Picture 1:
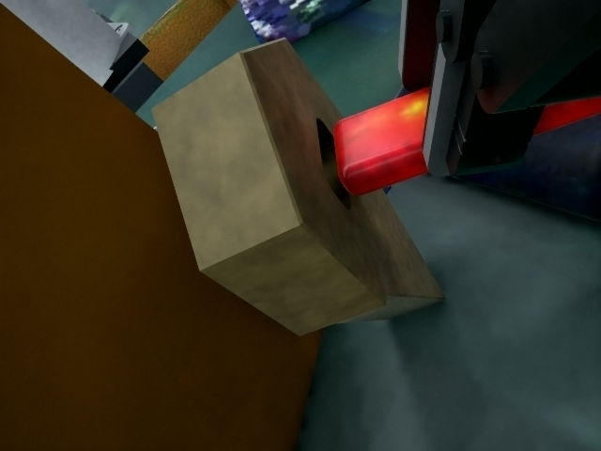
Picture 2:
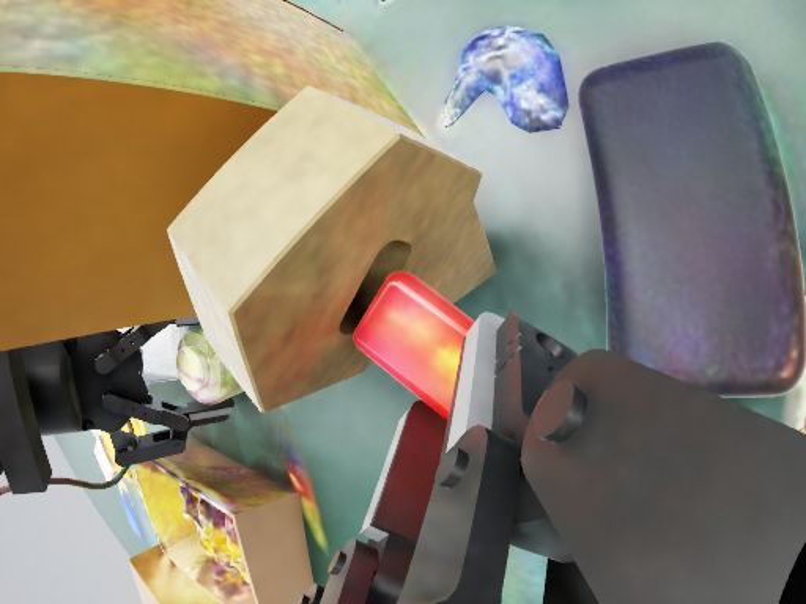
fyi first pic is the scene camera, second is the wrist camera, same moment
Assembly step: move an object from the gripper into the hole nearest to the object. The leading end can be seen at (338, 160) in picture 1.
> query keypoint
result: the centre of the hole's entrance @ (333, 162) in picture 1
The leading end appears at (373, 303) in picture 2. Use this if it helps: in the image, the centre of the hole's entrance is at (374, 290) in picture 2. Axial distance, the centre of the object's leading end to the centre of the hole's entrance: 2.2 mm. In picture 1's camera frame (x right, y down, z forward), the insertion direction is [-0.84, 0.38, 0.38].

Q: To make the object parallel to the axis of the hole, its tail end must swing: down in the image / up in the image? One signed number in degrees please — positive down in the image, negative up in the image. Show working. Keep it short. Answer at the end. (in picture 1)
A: Leading end at (338, 160)
20 mm back along its center line: (406, 135)
If it were straight, that would be at (403, 128)
The difference has a component of 8.2 px down in the image
At about 3.73 px/mm, that's 8.2 / 3.73 = 2.2 mm
Its tail end leans asin(2.2 / 20) = 6° that way, so its leading end points up in the image
So: -6
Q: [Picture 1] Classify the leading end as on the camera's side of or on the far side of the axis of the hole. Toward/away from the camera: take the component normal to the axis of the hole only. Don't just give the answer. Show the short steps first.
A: Picture 1: leading end at (338, 160), hole at (333, 162)
Picture 2: leading end at (373, 303), hole at (374, 290)
Let g be the gap along the axis, d the offset away from picture 1's camera, and s the offset downward in picture 1
s ≈ 0.3 mm
In picture 1 it looks 1.4 mm out along the axis: 0.96 g + 0.27 d = 1.4
In picture 2 it looks 2.7 mm across the axis (down is positive): -0.97 d + 0.26 s = 2.7
Solving: g = 2.2 mm, d = -2.7 mm
So: camera's side
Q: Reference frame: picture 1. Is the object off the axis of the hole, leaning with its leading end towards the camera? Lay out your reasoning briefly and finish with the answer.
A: If it were straight, the object would be seen about 75° from end-on
It's seen about 79° from end-on
Its tail end leans 79 - 75 = 4° away from the camera, so its leading end points towards the camera
So: yes
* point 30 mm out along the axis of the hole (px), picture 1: (430, 113)
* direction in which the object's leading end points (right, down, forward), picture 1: [-0.91, 0.30, 0.30]
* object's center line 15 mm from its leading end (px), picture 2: (420, 341)
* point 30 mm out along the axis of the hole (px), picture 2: (465, 369)
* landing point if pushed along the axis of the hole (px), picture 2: (367, 298)
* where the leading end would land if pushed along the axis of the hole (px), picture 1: (331, 164)
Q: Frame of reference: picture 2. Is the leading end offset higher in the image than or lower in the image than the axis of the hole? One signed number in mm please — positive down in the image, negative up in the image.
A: 2.8
